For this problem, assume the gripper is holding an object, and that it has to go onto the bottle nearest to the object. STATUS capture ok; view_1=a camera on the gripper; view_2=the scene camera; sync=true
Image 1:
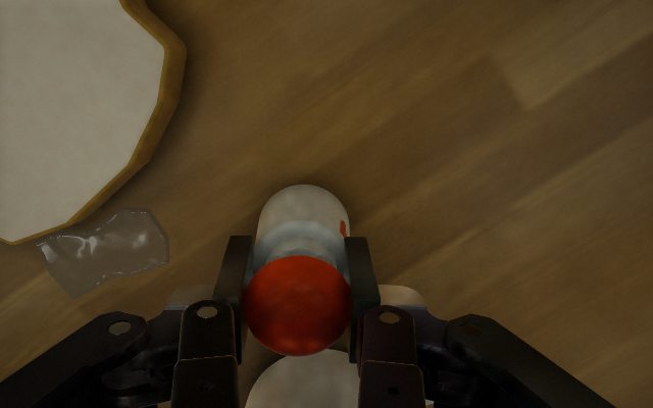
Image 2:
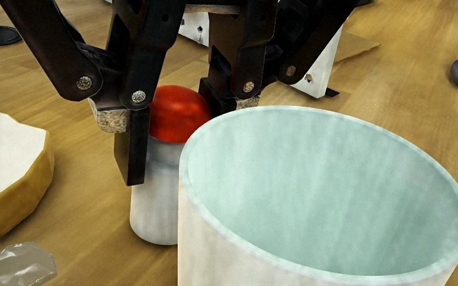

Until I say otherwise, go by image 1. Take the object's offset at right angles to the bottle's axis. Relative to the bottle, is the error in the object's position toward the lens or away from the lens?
Away from the lens
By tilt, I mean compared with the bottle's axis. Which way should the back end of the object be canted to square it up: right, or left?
It should be canted left.
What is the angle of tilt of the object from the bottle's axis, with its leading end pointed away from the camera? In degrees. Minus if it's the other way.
-9
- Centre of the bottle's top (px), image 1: [300, 283]
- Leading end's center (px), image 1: [298, 299]
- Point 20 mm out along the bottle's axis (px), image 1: [297, 316]
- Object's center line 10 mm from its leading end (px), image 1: [297, 321]
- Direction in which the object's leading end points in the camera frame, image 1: [-0.04, -0.42, 0.91]
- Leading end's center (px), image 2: [173, 120]
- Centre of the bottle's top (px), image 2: [171, 130]
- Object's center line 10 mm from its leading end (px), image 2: [177, 100]
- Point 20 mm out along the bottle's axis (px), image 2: [174, 87]
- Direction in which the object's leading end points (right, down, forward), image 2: [-0.20, 0.76, 0.61]
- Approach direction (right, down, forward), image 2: [-0.12, 0.85, 0.52]
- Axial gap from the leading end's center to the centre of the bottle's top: 6.0 mm
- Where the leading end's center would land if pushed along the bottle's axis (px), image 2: [173, 133]
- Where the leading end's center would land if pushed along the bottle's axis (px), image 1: [298, 290]
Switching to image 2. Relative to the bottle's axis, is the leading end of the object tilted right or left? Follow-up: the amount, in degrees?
Left, 5 degrees
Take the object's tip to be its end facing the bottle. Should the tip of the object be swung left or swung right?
It should be swung right.
